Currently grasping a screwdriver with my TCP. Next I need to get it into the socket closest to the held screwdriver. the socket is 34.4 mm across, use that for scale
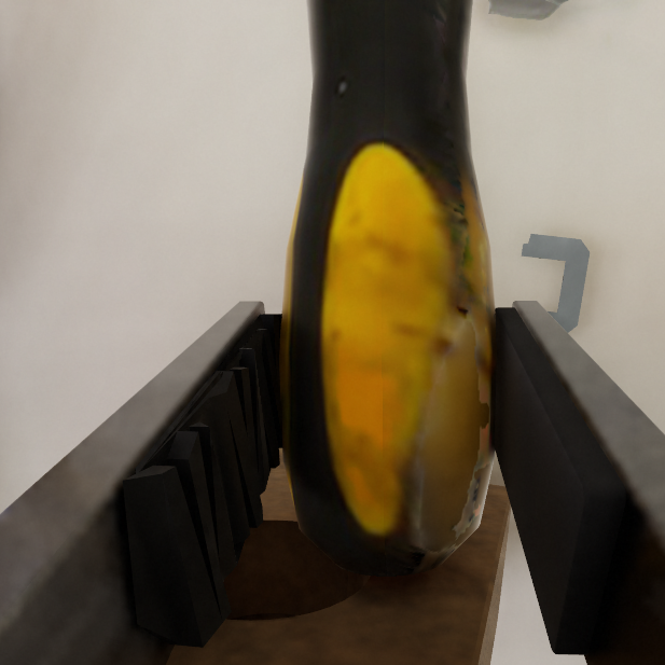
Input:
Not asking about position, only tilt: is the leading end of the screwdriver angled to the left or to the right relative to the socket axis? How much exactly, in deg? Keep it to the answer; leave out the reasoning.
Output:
Right, 3 deg

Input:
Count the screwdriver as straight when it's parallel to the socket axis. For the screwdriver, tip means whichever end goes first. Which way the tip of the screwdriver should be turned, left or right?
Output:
It should be turned to the left.

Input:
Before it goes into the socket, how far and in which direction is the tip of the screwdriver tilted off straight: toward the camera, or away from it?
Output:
8° toward the camera

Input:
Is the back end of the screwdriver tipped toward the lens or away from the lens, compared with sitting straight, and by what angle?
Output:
Away from the lens, 8°

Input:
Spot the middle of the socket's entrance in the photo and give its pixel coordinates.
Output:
(266, 560)

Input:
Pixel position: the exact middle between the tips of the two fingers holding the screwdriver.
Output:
(387, 363)

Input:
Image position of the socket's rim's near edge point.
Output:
(248, 620)

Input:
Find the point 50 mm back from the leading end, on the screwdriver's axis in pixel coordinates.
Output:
(392, 250)

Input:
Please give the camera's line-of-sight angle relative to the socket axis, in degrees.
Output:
64 deg

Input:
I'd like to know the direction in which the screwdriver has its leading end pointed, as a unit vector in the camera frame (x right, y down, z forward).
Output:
[-0.01, 1.00, 0.05]

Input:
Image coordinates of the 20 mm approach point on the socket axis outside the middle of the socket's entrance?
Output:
(270, 439)

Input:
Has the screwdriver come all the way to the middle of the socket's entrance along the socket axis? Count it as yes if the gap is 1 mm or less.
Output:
Yes

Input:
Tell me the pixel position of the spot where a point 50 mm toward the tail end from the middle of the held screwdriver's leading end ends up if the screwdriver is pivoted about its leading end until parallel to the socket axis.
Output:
(413, 243)

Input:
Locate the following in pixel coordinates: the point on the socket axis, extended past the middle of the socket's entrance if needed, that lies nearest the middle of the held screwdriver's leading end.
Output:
(266, 555)
